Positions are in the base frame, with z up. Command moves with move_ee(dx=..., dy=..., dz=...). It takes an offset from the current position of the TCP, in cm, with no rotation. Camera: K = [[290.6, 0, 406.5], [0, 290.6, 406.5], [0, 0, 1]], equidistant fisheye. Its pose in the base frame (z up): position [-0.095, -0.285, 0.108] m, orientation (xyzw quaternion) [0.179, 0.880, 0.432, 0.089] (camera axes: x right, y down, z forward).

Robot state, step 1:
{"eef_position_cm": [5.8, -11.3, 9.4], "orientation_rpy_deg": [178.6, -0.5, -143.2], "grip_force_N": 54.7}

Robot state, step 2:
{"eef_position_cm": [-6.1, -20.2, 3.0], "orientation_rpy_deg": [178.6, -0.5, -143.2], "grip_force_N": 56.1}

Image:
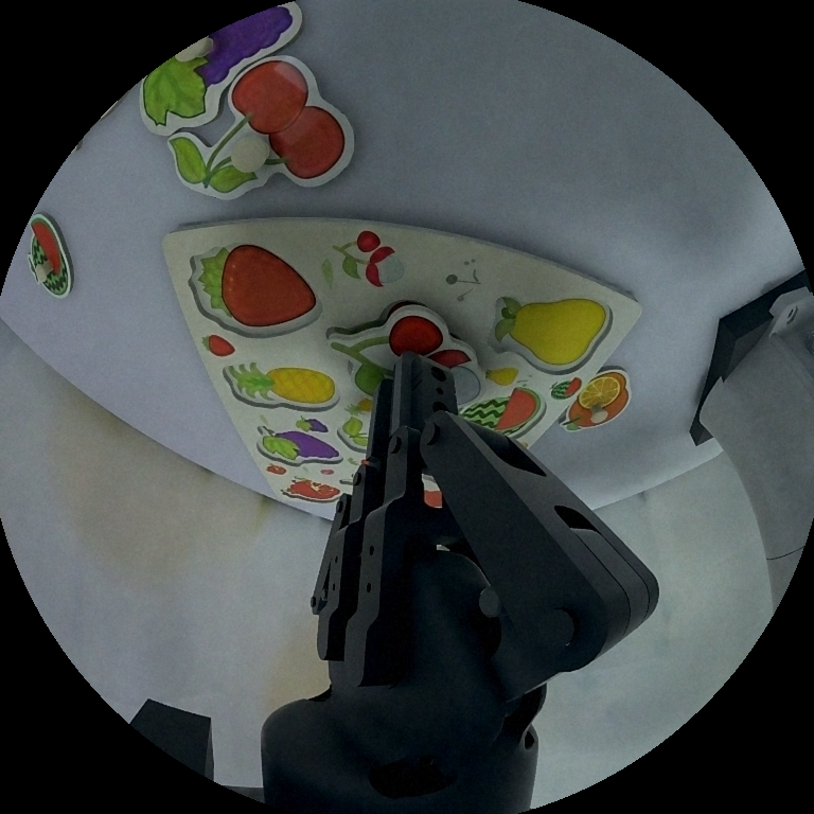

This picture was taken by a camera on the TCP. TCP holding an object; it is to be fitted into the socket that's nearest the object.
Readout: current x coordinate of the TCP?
-6.1

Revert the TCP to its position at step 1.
move_ee(dx=11.9, dy=8.9, dz=6.4)

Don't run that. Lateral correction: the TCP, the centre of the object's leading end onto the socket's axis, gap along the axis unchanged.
move_ee(dx=0.4, dy=0.2, dz=0.0)

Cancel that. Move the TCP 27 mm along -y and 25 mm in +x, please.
move_ee(dx=2.5, dy=-2.7, dz=0.0)

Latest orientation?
[178.6, -0.5, -143.2]
